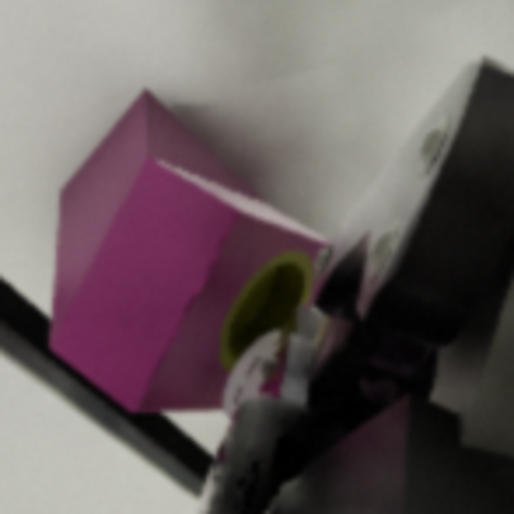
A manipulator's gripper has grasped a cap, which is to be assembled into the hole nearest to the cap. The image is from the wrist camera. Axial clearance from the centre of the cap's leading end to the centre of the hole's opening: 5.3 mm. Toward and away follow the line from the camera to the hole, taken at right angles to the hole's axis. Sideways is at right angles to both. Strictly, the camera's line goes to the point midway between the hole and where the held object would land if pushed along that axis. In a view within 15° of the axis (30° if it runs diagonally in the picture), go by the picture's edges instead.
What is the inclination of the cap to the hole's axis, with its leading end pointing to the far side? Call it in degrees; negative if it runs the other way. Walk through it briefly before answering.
Leading end at (258, 375)
10 mm back along its center line: (295, 400)
If it were straight, that would be at (295, 401)
The difference has a component of 0.5 px to the near side
At about 2.0 px/mm, that's 0.5 / 2.0 = 0.2 mm
Its tail end leans asin(0.2 / 10) = 1° that way, so its leading end points to the far side
=> 1
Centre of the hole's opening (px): (268, 313)
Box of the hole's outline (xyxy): [229, 263, 304, 362]
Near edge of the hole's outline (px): (246, 296)
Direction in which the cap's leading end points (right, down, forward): [-0.77, -0.44, 0.46]
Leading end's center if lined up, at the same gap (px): (287, 325)
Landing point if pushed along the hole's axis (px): (238, 362)
